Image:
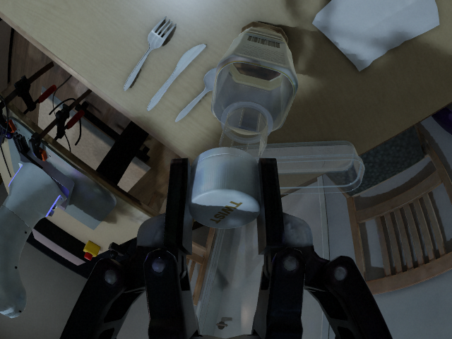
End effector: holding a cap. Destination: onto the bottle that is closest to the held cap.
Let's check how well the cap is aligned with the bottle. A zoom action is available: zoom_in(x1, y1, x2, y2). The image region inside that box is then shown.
zoom_in(140, 60, 330, 250)
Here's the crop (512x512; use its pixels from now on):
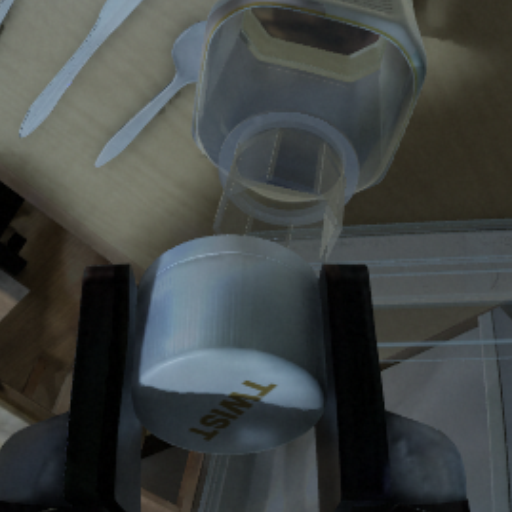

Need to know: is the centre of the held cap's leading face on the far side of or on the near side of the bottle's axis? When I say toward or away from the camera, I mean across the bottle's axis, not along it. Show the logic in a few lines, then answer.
Leading end at [228, 303], bottle at [275, 228]
Gap along the axis ≈ 24.9 mm
Pushed straight on, it lands at [251, 212]
Its miss has a component of 10.2 px to the near side
Scale that way ≈ 3.79 px/mm
Offset = 10.2 / 3.79 = 2.7 mm
=> near side

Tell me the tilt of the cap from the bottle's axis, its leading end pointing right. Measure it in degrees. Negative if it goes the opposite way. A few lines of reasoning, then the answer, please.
Leading end at [228, 303]
20 mm back along its center line: [226, 402]
If it were straight, that would be at [203, 400]
The difference has a component of 23.0 px right
At about 6.66 px/mm, that's 23.0 / 6.66 = 3.5 mm
Its back end leans asin(3.5 / 20) = 10° that way, so its leading end points left
=> -10

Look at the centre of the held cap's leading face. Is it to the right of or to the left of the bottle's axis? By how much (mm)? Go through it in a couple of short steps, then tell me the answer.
Leading end at [228, 303], bottle at [275, 228]
Gap along the axis ≈ 24.9 mm
Pushed straight on, it lands at [251, 212]
Its miss has a component of 27.2 px left
Scale that way ≈ 4.98 px/mm
Offset = 27.2 / 4.98 = 5.5 mm
=> 5.5 mm left

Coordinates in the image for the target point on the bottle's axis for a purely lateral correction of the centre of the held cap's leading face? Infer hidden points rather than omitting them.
[257, 320]
